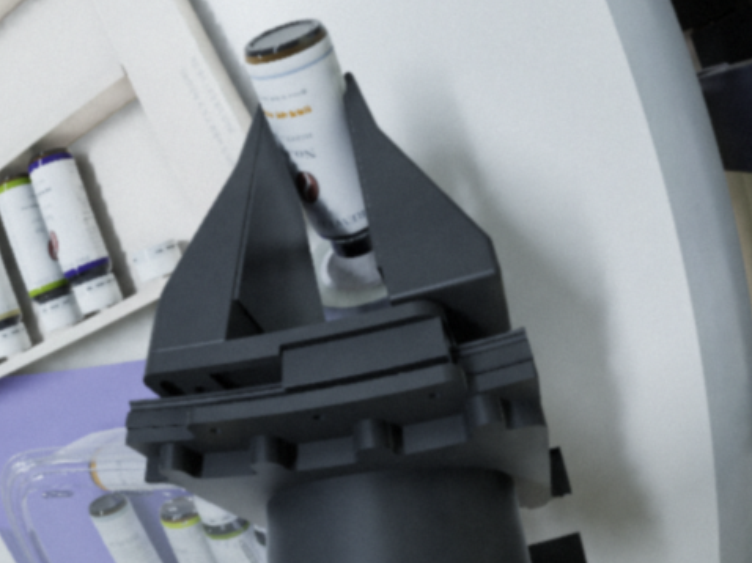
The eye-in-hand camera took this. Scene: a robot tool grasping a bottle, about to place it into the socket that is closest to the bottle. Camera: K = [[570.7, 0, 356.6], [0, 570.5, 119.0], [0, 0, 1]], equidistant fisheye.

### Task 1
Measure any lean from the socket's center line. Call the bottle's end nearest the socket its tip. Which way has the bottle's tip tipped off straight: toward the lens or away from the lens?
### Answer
Away from the lens, by 3°.
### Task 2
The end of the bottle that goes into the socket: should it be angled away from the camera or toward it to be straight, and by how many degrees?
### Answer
Toward the camera, 3°
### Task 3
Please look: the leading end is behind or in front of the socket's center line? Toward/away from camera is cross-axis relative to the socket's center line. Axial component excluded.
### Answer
In front
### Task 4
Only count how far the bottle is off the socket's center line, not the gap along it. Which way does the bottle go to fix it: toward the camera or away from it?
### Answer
Away from the camera, 5 mm.
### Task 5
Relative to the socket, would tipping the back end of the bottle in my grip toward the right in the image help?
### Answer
No
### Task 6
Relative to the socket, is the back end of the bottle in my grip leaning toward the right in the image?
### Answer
Yes
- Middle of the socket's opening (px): [367, 254]
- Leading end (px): [357, 239]
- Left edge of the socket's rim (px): [327, 274]
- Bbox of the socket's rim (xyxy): [326, 225, 408, 285]
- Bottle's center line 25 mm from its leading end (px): [333, 174]
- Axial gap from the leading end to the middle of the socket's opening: 10 mm
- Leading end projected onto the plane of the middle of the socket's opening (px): [370, 262]
